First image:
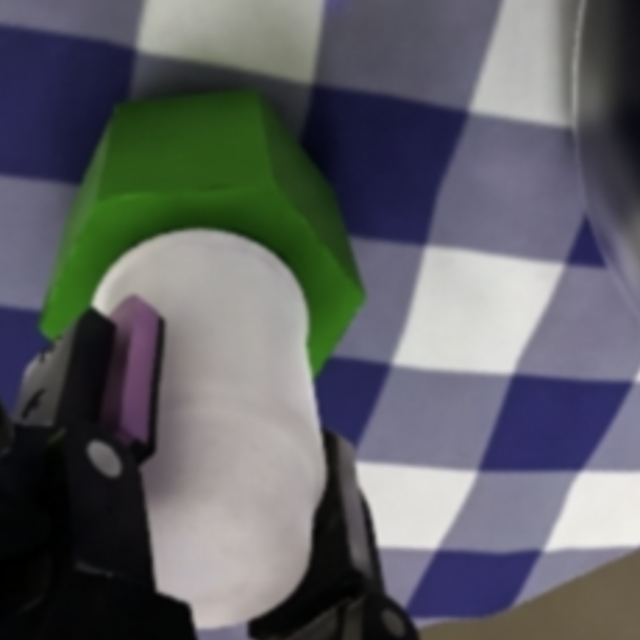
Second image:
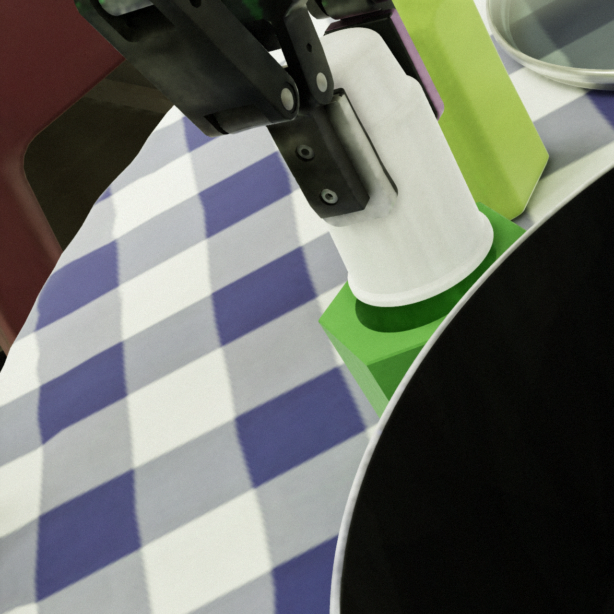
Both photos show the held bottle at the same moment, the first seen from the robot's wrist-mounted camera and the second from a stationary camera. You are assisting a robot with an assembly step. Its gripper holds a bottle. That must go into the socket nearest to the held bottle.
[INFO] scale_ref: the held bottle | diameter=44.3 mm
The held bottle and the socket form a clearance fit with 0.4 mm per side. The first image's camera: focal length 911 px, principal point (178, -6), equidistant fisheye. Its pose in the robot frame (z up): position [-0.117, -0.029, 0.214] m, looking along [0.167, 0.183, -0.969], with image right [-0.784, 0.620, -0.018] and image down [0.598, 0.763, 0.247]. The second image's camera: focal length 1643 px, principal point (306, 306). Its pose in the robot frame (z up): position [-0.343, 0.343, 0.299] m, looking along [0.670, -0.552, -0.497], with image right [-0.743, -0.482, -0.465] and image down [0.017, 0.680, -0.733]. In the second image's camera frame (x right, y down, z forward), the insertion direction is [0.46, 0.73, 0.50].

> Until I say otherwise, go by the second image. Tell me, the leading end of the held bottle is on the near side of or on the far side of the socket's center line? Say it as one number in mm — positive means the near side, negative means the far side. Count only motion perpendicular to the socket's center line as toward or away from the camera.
-0.7
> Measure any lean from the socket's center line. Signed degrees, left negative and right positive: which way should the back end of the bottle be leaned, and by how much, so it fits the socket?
-4°
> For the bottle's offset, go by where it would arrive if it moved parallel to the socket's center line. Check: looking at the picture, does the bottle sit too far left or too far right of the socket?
Too far right
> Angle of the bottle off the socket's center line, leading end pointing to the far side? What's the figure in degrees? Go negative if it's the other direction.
0
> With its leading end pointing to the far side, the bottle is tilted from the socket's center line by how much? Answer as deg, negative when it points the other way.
0
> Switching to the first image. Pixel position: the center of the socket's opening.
(200, 317)
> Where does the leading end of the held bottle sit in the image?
(198, 325)
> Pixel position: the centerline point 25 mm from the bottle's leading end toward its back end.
(199, 394)
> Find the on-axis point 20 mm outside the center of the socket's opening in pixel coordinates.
(201, 374)
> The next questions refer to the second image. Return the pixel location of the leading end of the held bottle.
(421, 258)
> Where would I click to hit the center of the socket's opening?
(424, 279)
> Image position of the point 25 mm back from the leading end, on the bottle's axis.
(388, 188)
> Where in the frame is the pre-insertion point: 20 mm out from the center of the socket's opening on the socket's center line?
(394, 226)
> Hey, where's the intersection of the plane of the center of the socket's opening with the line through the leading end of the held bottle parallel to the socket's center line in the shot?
(430, 274)
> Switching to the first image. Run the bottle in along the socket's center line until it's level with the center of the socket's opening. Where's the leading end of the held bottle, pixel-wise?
(198, 308)
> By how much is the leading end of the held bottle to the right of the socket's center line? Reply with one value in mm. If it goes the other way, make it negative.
-0.4
